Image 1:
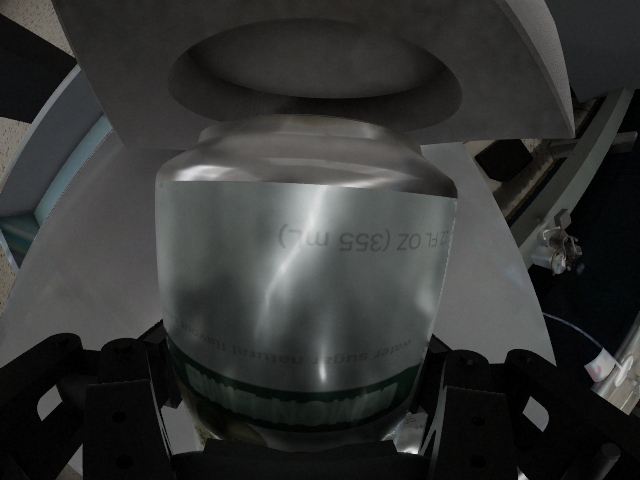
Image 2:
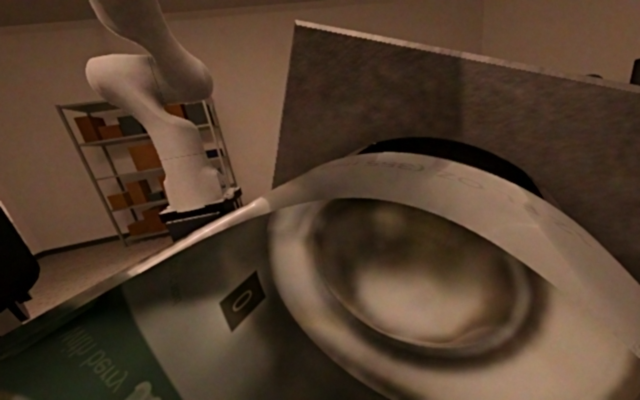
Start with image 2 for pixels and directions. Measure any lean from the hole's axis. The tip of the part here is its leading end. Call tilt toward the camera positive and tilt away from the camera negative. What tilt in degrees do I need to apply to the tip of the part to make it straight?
-3°
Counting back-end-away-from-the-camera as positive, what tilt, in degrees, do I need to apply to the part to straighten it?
-3 degrees
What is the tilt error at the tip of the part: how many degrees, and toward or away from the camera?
3° toward the camera
